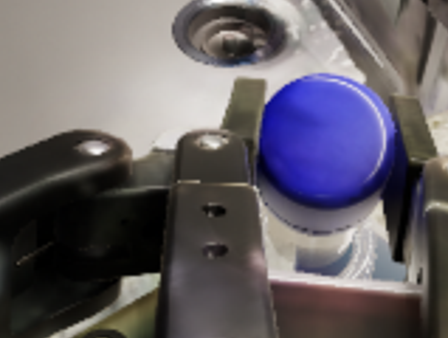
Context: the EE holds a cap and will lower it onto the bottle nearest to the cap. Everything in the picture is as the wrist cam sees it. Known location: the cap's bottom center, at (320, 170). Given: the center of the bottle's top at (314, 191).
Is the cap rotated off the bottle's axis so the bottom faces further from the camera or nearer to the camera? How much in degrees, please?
17° further
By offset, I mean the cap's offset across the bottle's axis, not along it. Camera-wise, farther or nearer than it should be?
Farther
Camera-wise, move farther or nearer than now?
Nearer
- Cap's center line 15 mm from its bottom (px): (324, 147)
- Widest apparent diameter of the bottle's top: 106 px
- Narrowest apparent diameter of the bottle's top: 90 px
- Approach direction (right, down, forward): [-0.07, 0.75, 0.66]
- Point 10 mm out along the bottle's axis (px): (317, 165)
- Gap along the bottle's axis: 0.006 m
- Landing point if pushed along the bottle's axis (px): (318, 185)
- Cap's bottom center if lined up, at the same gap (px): (316, 176)
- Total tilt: 17°
